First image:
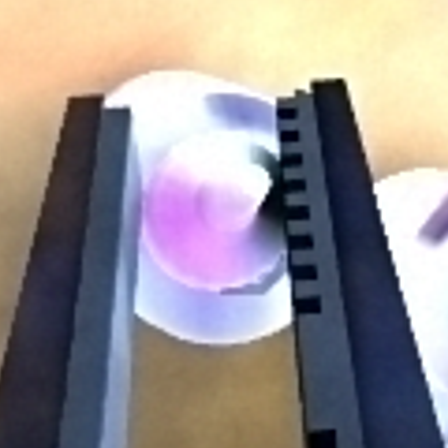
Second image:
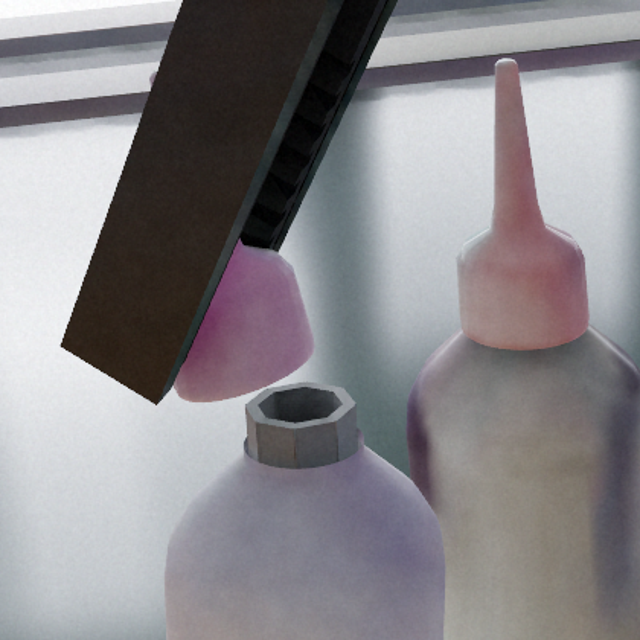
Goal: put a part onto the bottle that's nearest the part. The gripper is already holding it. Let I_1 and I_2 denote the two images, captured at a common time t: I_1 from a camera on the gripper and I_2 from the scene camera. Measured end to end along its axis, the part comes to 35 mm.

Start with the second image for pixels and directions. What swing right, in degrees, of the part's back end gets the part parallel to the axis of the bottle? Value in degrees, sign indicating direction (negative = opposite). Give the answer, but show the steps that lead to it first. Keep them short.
Leading end at [246, 374]
30 mm back along its center line: [170, 115]
If it were straight, that would be at [223, 114]
The difference has a component of 54.6 px left
At about 9.43 px/mm, that's 54.6 / 9.43 = 5.8 mm
Its back end leans asin(5.8 / 30) = 11° that way, so its leading end points right
Final answer: 11
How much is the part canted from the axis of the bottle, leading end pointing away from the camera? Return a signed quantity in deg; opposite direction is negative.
-8
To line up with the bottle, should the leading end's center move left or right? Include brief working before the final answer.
Leading end at [246, 374], bottle at [299, 404]
Gap along the axis ≈ 4.9 mm
Pushed straight on, it lands at [249, 413]
Its miss has a component of 50.5 px left
Scale that way ≈ 8.75 px/mm
Offset = 50.5 / 8.75 = 5.8 mm
Final answer: Right
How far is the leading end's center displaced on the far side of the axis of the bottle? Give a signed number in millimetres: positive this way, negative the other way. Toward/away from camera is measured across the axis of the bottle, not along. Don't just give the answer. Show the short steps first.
Leading end at [246, 374], bottle at [299, 404]
Gap along the axis ≈ 4.9 mm
Pushed straight on, it lands at [249, 413]
Its miss has a component of 5.5 px closer to the camera
Scale that way ≈ 3.77 px/mm
Offset = 5.5 / 3.77 = 1.5 mm
Final answer: -1.5
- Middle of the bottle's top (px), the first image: [244, 244]
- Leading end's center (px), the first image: [212, 214]
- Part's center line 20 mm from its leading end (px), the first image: [230, 197]
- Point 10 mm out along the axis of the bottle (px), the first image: [253, 260]
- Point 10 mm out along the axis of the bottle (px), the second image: [293, 323]
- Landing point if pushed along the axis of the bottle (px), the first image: [209, 208]
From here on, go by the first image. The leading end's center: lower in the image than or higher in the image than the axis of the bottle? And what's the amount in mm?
4.3 mm higher
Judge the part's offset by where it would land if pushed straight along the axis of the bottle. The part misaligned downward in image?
No
